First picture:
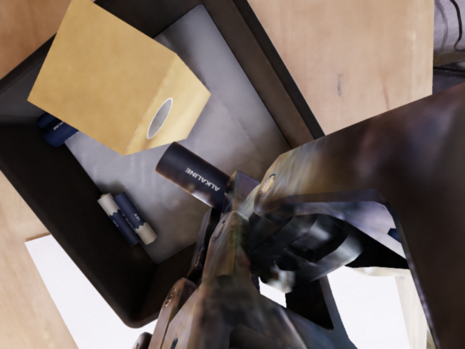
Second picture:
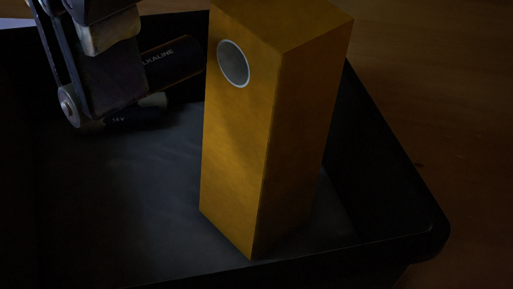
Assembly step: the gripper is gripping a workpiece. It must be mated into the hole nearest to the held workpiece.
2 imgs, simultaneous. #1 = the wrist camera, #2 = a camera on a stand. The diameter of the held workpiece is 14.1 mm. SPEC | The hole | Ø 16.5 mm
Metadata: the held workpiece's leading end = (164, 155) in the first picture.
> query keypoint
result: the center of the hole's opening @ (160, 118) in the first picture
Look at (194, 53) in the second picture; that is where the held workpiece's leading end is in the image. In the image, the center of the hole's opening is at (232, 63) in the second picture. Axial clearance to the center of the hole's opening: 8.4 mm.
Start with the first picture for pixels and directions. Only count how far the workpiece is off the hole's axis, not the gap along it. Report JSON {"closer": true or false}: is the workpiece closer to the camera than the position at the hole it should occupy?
{"closer": false}

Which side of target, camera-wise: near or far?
Far.

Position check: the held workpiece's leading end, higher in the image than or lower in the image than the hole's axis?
Lower

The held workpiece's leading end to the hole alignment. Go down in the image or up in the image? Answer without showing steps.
Up

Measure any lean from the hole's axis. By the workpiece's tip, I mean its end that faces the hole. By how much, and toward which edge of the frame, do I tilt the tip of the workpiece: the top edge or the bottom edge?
2° toward the bottom edge

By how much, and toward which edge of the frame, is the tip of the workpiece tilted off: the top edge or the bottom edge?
2° toward the top edge

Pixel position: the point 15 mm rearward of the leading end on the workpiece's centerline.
(197, 176)

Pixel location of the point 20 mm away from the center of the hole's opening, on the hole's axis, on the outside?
(205, 145)

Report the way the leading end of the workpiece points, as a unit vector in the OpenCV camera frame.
[-0.84, -0.54, -0.11]

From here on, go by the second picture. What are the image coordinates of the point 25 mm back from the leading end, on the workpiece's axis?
(133, 79)

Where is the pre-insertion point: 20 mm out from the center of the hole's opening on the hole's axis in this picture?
(187, 85)

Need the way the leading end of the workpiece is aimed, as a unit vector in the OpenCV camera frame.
[0.78, -0.42, 0.47]

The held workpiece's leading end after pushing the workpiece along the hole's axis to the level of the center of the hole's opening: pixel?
(212, 44)

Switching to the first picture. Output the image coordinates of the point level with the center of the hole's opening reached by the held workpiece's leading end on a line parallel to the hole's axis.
(145, 144)
